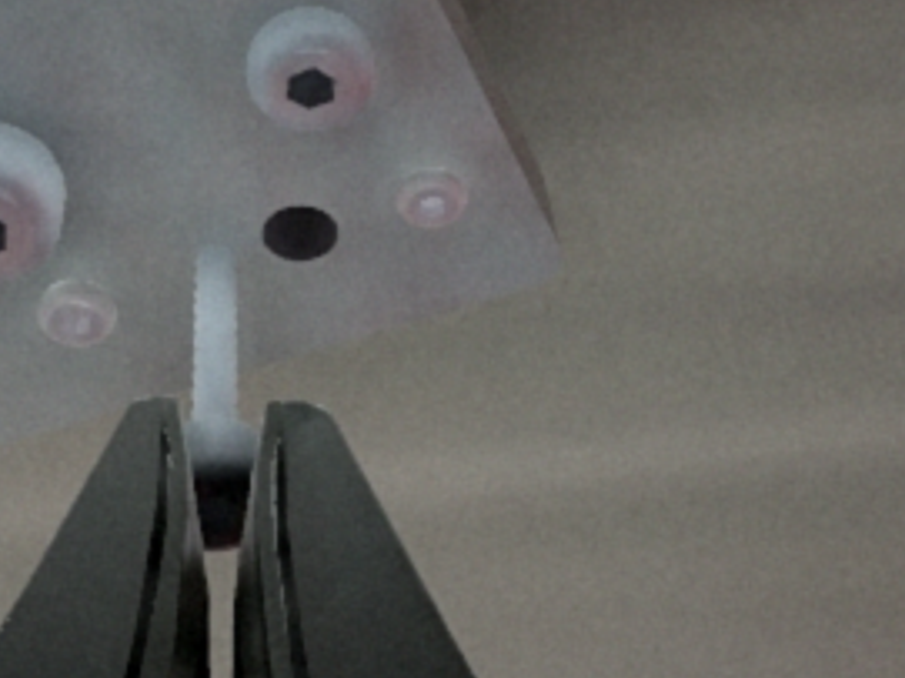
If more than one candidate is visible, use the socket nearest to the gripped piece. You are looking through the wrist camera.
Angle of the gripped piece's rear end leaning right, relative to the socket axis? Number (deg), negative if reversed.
1
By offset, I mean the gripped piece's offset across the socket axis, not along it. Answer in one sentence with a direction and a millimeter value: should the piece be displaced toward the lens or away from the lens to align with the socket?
It should be displaced 2 mm toward the lens.
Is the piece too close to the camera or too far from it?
Too far
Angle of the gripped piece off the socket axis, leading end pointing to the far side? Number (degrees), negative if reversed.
9
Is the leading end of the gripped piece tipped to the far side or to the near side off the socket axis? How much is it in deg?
Far side, 9°
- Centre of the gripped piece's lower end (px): (215, 256)
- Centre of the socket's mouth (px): (300, 233)
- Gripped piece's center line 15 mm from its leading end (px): (215, 383)
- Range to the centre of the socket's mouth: 12.2 cm
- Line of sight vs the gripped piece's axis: 37°
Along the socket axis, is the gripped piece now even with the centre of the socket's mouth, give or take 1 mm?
Yes
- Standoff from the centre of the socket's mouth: 0 mm
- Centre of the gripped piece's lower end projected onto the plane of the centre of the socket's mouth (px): (215, 253)
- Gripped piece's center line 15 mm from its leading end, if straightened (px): (212, 405)
